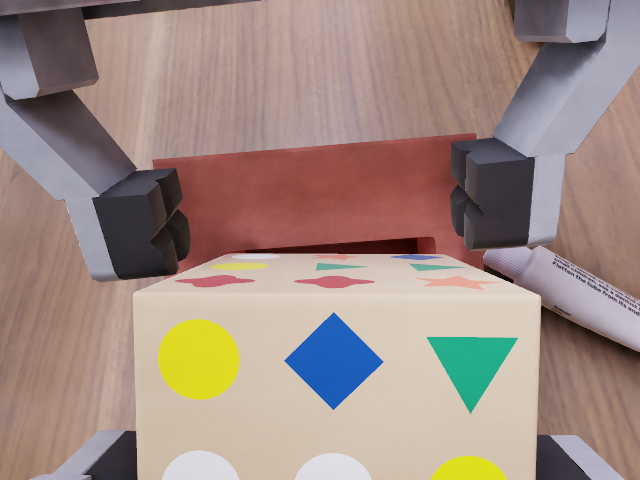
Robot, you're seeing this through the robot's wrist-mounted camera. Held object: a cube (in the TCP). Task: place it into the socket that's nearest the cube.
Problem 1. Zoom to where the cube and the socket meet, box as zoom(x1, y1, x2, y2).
zoom(150, 110, 520, 480)
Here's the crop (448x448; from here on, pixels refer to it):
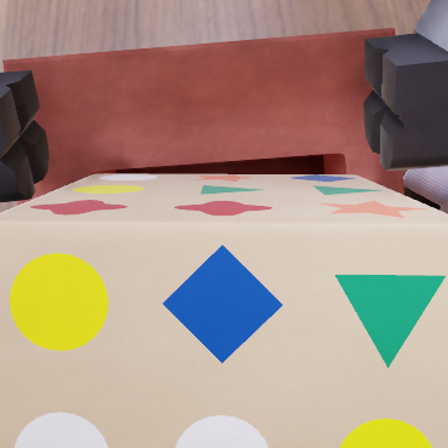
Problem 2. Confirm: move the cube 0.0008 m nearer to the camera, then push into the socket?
Not yet. Twist the cube 4° anticlockwise, as seen from its tail end. Then make that move, and slide it straight in.
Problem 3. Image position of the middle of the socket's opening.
(226, 287)
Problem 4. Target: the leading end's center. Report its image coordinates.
(224, 304)
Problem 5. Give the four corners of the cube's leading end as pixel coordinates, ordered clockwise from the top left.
(92, 173), (359, 174), (354, 433), (95, 428)
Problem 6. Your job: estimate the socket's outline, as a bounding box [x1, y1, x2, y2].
[89, 152, 360, 416]
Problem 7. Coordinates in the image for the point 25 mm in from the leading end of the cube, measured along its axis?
(223, 352)
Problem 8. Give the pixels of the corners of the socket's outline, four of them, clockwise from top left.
(89, 171), (345, 152), (360, 402), (112, 416)
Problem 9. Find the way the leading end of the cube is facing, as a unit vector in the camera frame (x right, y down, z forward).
[0.04, -0.07, 1.00]
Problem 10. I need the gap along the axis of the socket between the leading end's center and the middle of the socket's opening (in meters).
0.0094 m
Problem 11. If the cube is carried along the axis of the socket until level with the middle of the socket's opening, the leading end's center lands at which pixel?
(224, 291)
